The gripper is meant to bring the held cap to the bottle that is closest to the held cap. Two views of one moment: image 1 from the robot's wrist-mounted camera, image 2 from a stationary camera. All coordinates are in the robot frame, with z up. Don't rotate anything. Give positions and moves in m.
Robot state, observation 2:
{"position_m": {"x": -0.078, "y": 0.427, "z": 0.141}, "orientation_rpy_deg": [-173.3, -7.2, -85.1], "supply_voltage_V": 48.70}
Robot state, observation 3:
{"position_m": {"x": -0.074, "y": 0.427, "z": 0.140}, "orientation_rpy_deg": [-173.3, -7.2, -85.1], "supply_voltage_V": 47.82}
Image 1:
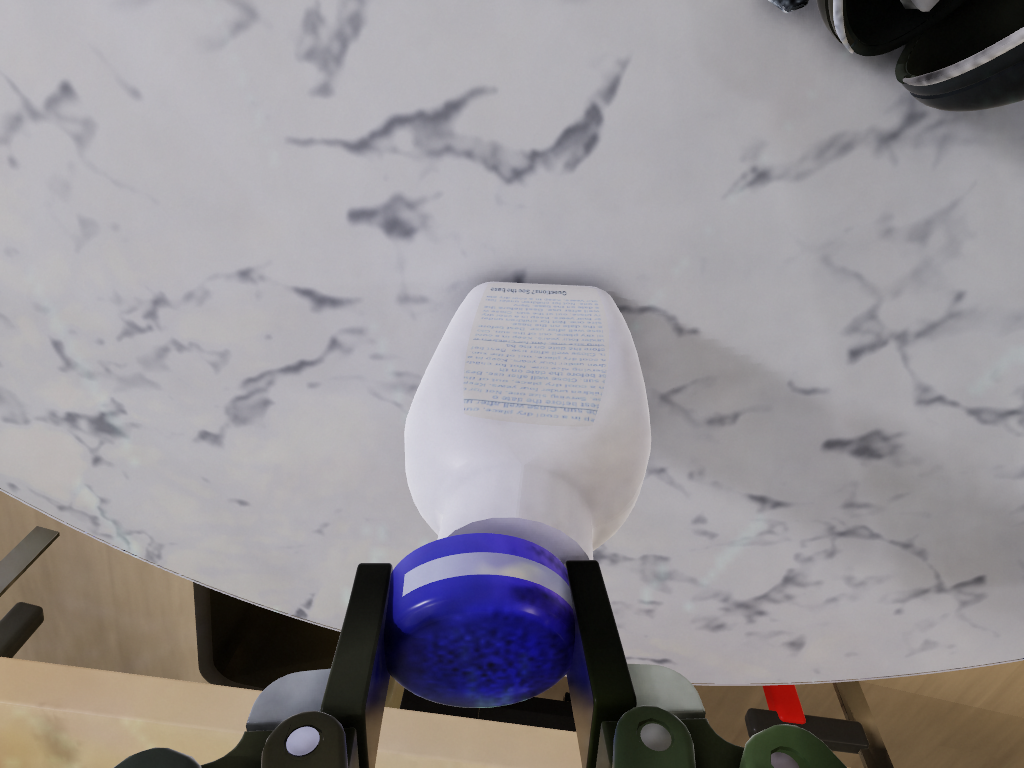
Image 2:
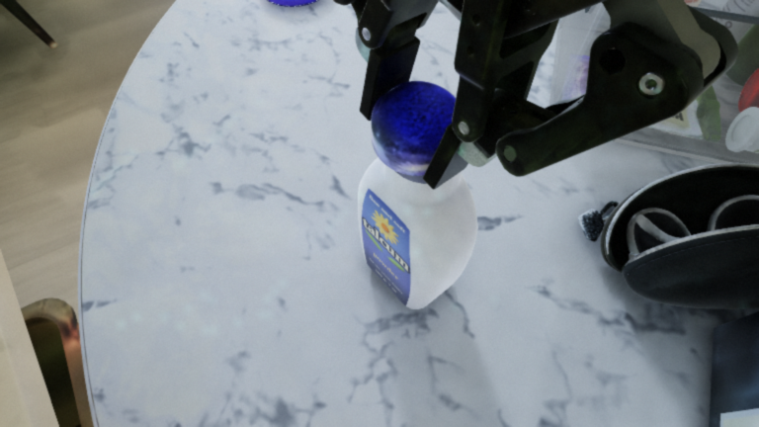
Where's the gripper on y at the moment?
0.427
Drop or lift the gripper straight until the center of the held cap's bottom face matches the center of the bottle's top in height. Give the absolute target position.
{"x": -0.074, "y": 0.427, "z": 0.136}
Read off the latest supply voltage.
47.82 V
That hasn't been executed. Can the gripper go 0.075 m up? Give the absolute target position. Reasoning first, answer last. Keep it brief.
Now at {"x": -0.074, "y": 0.427, "z": 0.140}
Move by {"x": 0.000, "y": 0.000, "z": 0.075}
x: -0.074 + 0.000 = -0.074
y: 0.427 + 0.000 = 0.427
z: 0.140 + 0.075 = 0.215
So: {"x": -0.074, "y": 0.427, "z": 0.215}
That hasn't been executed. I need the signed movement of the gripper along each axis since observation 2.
{"x": 0.004, "y": 0.000, "z": -0.001}
